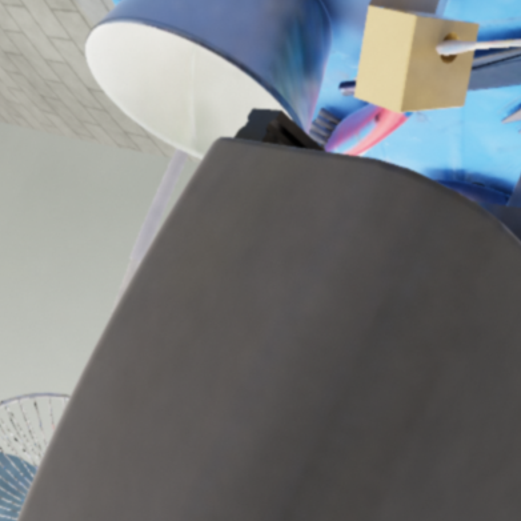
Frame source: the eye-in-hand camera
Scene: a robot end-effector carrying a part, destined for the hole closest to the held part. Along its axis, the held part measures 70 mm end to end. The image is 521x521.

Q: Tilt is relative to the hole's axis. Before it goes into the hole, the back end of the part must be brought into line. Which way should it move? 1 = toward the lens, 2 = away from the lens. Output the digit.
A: 2
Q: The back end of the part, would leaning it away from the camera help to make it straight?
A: Yes
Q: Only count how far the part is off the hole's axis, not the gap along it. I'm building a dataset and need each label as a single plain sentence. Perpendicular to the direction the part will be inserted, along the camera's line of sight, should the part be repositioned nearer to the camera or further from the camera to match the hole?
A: It should be repositioned further from the camera.
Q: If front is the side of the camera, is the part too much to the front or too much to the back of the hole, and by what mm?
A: Too much to the front, 7.0 mm.
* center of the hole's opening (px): (450, 48)
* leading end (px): (437, 48)
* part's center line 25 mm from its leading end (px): (505, 43)
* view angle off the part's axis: 51 degrees
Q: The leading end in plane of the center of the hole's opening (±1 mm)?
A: yes
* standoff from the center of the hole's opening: 0.3 mm
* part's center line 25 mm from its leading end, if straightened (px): (504, 65)
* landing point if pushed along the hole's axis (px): (436, 48)
